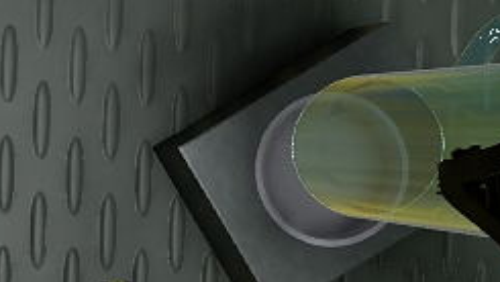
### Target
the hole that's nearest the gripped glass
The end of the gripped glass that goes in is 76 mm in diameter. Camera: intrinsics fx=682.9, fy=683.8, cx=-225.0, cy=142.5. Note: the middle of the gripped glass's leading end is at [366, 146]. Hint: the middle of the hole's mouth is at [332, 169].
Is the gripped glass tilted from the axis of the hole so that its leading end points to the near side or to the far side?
Far side
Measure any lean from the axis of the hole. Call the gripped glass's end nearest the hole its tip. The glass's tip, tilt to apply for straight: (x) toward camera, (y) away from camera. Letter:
x
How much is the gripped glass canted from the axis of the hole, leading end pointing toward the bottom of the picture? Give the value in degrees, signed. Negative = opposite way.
-1
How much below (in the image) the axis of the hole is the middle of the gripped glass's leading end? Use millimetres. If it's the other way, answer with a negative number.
-12.6
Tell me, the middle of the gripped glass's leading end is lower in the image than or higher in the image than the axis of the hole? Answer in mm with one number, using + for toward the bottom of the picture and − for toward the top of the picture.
-12.6
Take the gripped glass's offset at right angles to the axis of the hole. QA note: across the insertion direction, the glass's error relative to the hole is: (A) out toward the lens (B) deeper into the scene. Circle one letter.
B
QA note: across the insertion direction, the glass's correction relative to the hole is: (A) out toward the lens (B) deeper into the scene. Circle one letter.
A
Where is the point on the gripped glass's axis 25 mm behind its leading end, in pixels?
[406, 147]
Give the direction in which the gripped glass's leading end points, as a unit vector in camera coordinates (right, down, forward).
[0.09, -0.02, 1.00]
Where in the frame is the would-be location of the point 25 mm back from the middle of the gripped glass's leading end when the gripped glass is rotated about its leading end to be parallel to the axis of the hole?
[411, 147]
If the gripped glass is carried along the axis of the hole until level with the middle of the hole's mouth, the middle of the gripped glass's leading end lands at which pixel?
[354, 146]
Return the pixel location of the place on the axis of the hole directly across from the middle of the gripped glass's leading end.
[343, 169]
